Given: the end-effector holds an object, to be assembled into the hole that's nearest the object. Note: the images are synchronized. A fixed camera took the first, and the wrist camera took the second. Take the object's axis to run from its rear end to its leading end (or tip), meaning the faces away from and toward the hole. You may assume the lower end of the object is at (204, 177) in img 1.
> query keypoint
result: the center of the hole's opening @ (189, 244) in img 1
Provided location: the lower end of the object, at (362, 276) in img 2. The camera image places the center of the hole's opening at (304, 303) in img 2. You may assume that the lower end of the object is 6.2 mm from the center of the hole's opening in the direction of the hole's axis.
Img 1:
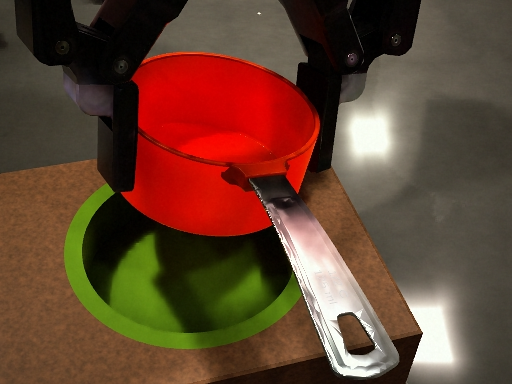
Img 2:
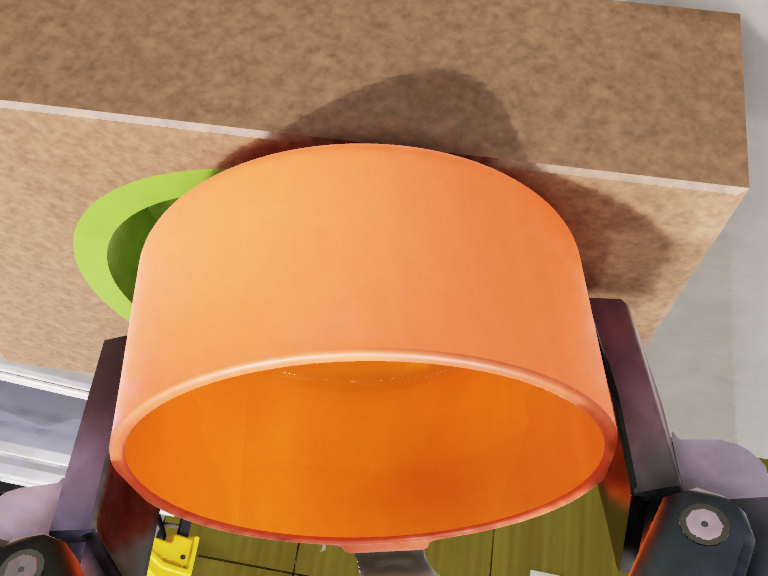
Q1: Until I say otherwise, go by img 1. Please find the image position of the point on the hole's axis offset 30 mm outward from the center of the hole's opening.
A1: (190, 184)

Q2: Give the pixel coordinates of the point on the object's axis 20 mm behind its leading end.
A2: (213, 134)

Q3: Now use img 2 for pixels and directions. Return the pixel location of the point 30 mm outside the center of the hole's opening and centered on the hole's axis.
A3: (275, 453)

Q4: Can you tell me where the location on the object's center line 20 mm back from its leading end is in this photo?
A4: (364, 386)

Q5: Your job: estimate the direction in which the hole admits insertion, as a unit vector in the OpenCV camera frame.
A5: [0.13, -0.88, 0.45]

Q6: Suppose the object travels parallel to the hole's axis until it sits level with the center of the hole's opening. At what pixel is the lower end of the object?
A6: (368, 243)

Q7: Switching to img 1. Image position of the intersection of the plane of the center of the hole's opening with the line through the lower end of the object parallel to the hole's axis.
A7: (204, 189)

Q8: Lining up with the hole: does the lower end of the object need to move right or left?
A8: Left

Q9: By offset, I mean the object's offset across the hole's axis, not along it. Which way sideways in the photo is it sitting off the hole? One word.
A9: right

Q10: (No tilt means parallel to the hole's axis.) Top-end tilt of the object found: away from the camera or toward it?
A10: The top end is tilted 7° away from the camera.

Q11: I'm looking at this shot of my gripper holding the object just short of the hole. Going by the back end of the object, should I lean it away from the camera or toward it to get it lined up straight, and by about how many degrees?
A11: Toward the camera, 7°

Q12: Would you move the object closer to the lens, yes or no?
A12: Yes

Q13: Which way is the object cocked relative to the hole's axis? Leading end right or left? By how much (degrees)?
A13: 7 degrees left

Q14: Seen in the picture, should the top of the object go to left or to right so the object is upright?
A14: left
